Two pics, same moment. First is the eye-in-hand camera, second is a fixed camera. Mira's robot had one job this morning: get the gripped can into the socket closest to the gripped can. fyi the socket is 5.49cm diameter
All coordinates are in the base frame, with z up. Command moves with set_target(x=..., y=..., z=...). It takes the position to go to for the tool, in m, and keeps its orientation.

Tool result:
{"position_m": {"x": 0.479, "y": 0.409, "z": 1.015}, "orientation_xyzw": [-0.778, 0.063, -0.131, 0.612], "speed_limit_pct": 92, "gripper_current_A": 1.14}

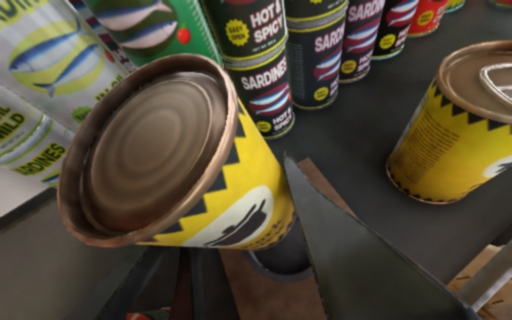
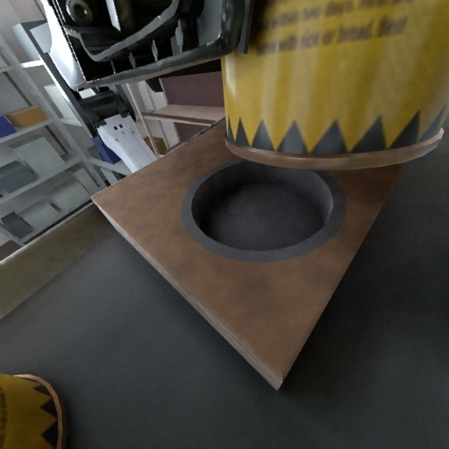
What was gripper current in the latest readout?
1.14 A

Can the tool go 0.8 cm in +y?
set_target(x=0.479, y=0.417, z=1.015)
